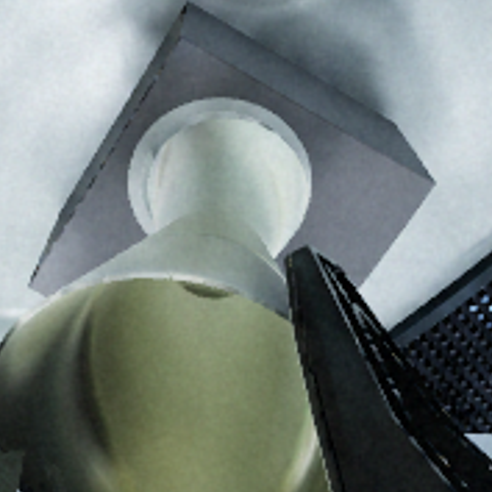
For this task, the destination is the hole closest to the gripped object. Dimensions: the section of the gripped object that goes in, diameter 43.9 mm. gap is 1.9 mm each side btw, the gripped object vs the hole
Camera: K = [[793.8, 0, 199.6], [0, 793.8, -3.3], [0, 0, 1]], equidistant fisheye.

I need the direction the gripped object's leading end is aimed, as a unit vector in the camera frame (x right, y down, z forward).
[0.13, -0.17, 0.98]

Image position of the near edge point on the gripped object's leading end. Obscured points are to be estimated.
(224, 118)

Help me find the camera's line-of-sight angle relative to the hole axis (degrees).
23

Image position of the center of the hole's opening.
(219, 185)

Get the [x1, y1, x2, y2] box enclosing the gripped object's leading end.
[148, 118, 307, 263]

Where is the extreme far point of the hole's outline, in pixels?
(221, 255)

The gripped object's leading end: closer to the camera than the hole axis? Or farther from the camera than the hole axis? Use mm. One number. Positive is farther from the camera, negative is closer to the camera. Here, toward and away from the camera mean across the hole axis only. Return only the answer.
-7.2

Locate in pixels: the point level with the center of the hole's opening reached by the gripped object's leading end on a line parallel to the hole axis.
(225, 163)

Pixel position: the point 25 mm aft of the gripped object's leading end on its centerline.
(217, 235)

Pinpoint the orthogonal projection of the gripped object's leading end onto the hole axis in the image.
(220, 217)

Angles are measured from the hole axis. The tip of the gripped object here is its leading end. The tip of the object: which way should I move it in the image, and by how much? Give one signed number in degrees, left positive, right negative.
6°

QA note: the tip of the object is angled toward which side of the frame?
Right

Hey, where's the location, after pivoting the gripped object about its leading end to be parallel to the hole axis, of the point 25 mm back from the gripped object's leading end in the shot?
(228, 234)

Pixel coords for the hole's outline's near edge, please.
(217, 110)
